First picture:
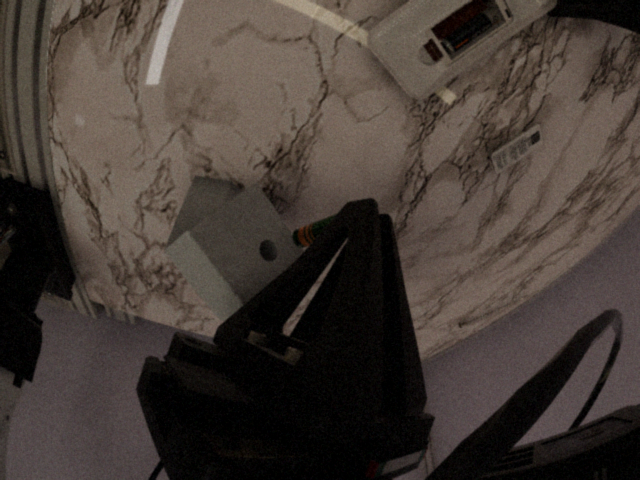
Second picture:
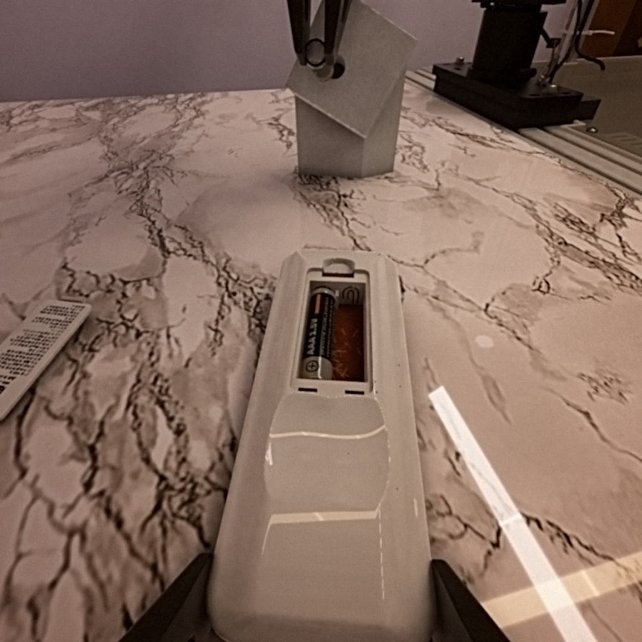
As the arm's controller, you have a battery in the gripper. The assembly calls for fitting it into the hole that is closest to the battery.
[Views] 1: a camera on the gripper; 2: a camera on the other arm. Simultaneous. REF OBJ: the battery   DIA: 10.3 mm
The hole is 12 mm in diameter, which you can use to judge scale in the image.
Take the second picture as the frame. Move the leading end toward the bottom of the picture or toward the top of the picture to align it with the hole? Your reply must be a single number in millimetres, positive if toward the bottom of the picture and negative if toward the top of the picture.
-4.7

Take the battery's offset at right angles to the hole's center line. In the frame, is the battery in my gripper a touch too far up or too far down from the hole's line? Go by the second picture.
down

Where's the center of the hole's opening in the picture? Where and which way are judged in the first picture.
(268,250)

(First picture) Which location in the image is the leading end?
(298,238)

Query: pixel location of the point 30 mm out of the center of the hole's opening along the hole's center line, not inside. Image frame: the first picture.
(305,236)

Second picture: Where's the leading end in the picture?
(324,70)

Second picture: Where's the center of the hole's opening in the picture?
(334,66)

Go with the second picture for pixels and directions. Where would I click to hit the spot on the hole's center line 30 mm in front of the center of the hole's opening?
(332,54)

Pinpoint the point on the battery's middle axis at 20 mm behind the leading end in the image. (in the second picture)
(320,63)

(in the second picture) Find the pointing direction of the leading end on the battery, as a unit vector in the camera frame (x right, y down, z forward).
[0.09, -0.42, 0.90]

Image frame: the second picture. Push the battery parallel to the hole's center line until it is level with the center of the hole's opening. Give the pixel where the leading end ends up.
(326,76)

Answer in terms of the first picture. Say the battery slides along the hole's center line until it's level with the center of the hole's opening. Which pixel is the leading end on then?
(277,246)

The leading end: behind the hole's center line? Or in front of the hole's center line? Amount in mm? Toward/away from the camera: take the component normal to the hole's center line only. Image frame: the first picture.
Behind, 6.7 mm

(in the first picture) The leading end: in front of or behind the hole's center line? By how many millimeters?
Behind, 6.7 mm
